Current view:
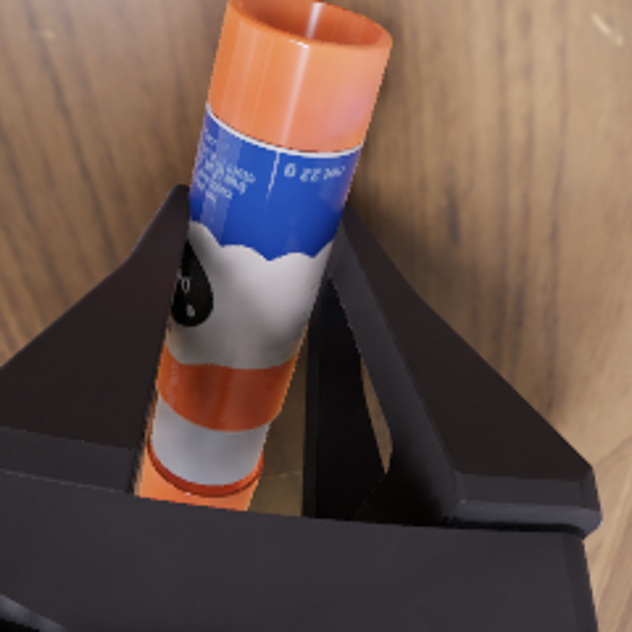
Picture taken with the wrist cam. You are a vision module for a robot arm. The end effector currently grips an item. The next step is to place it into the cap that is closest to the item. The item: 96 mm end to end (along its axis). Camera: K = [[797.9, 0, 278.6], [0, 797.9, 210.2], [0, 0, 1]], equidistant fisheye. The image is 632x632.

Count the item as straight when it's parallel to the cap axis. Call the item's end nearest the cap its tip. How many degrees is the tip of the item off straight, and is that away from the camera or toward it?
2°, toward the camera

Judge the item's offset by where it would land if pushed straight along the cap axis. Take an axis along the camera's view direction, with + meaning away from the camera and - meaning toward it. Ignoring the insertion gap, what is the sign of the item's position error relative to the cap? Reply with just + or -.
-

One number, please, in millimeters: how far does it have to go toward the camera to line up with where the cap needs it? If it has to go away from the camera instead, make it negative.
-4.3 mm

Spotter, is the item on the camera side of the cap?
Yes
